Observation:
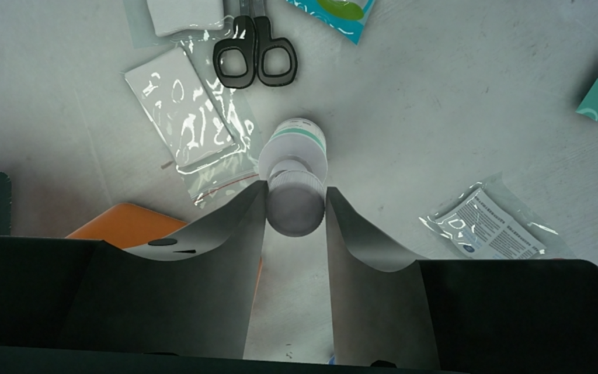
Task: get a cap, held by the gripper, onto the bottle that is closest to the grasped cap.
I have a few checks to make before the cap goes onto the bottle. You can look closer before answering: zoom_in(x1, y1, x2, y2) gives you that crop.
zoom_in(250, 140, 350, 240)
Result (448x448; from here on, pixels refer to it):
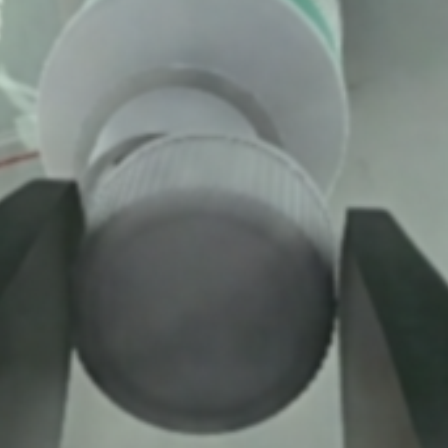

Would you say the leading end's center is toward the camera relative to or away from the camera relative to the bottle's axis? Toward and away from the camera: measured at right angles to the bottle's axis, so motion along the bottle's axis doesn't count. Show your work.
Leading end at (209, 248), bottle at (166, 222)
Gap along the axis ≈ 12.4 mm
Pushed straight on, it lands at (216, 207)
Its miss has a component of 24.6 px toward the camera
Scale that way ≈ 7.66 px/mm
Offset = 24.6 / 7.66 = 3.2 mm
Answer: toward

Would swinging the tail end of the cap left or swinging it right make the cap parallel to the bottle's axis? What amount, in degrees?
0°

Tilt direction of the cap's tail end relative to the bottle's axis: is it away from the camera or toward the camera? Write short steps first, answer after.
If it were straight, the cap would be seen about 23° from end-on
It's seen about 20° from end-on
Its tail end leans 23 - 20 = 3° toward the camera, so its leading end points away from the camera
Answer: toward

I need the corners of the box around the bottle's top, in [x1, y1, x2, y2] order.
[72, 132, 260, 307]

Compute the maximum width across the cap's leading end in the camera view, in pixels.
249 px

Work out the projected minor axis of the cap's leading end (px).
233 px

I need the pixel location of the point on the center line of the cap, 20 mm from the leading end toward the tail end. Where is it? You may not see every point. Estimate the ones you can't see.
(199, 317)

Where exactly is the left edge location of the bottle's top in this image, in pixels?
(73, 201)

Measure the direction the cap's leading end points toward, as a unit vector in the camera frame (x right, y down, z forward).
[0.04, -0.32, 0.95]

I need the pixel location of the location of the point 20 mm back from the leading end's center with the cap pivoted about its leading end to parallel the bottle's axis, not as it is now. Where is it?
(195, 326)

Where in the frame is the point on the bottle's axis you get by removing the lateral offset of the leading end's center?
(155, 263)

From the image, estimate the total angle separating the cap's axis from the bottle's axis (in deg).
3°
